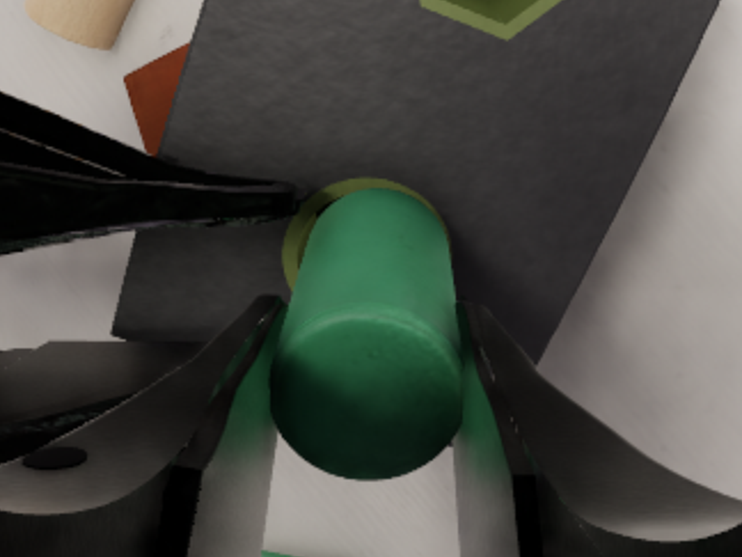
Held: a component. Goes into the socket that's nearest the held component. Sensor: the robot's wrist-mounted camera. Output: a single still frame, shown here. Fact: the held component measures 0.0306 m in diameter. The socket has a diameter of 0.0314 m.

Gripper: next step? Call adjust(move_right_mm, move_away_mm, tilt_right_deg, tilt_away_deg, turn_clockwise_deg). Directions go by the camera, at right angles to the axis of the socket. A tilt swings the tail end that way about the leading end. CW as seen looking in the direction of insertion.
adjust(-2.3, 3.7, 0, 4, 0)
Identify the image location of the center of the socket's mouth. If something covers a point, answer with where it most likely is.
x=366, y=259
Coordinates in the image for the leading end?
x=377, y=254
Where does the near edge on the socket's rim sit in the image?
x=371, y=192
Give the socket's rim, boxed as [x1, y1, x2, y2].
[297, 192, 436, 321]
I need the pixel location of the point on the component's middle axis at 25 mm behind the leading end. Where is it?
x=374, y=301
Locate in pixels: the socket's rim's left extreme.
x=295, y=253
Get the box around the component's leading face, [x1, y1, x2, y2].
[307, 186, 448, 319]
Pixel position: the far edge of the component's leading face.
x=372, y=319
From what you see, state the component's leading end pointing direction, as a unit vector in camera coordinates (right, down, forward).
[0.00, -0.38, 0.92]
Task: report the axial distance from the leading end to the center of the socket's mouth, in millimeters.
5.4
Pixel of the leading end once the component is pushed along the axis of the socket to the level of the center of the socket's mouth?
x=378, y=244
